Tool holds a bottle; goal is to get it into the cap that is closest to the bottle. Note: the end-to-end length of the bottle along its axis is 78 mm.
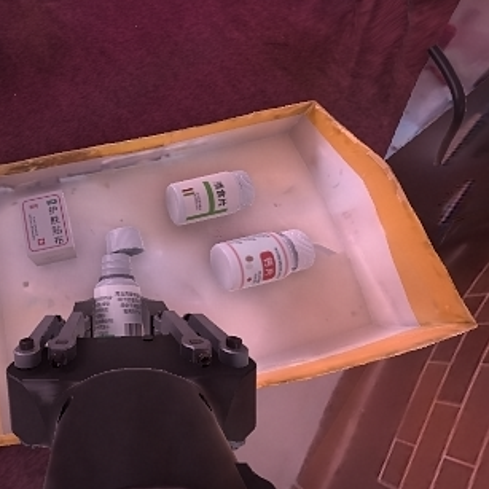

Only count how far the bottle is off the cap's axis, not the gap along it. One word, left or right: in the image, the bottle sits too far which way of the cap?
left

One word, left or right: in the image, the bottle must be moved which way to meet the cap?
right

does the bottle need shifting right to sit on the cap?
yes

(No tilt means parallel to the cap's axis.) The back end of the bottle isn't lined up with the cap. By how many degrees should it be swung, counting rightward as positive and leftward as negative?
+7°

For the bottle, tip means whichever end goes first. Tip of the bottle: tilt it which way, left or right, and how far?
7° to the left

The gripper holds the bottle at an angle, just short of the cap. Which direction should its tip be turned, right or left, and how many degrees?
Left, 7 degrees
